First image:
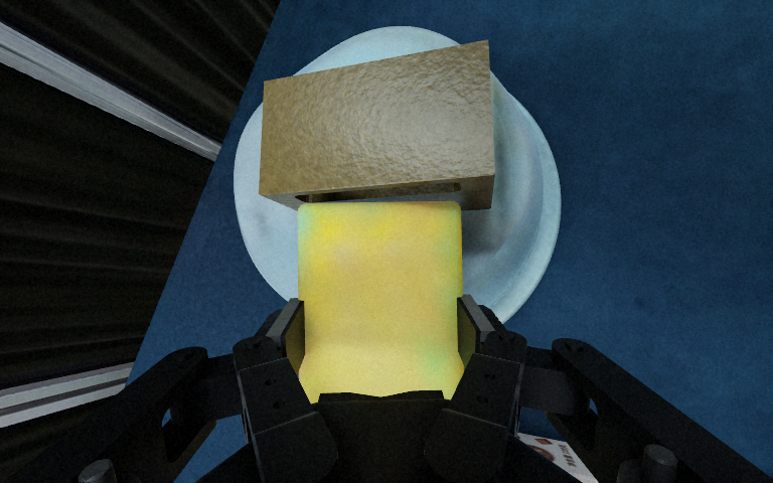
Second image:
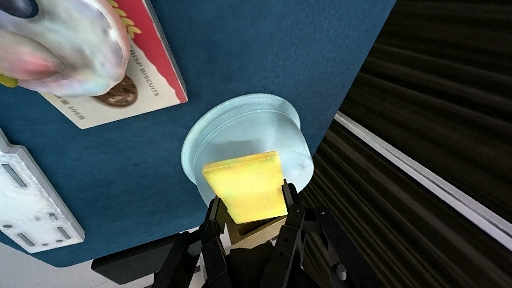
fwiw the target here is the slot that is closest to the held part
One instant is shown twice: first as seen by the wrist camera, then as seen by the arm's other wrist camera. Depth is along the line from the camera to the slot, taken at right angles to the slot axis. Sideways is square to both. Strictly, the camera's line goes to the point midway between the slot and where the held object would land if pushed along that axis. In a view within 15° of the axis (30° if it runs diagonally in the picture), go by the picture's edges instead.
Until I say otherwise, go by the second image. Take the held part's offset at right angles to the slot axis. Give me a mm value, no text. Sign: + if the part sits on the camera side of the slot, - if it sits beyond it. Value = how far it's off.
-4
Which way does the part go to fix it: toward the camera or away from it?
Toward the camera, 4 mm.
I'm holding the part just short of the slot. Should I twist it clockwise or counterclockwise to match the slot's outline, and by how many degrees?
Counterclockwise, 16 degrees.
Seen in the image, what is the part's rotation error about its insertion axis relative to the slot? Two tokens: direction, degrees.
clockwise 16
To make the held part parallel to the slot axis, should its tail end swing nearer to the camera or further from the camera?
Nearer
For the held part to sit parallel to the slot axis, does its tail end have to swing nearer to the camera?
Yes
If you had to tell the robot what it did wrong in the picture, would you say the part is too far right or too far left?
I'd say it's too far left.
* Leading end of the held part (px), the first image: x=379, y=202
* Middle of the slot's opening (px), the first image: x=374, y=193
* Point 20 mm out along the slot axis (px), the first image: x=374, y=239
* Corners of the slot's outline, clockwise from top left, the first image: x=291, y=195, x=459, y=181, x=461, y=191, x=306, y=203
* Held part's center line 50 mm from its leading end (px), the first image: x=380, y=316
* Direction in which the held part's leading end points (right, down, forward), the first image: [-0.01, -1.00, 0.01]
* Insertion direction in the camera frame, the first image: [-0.01, -0.99, 0.14]
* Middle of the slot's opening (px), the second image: x=264, y=218
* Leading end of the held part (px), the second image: x=261, y=215
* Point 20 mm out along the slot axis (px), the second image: x=261, y=213
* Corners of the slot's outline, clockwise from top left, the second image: x=237, y=226, x=285, y=201, x=291, y=211, x=240, y=237
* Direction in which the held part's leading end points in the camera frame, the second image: [0.21, 0.75, 0.62]
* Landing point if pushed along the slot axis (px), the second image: x=262, y=216
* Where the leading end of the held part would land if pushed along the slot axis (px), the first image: x=379, y=195
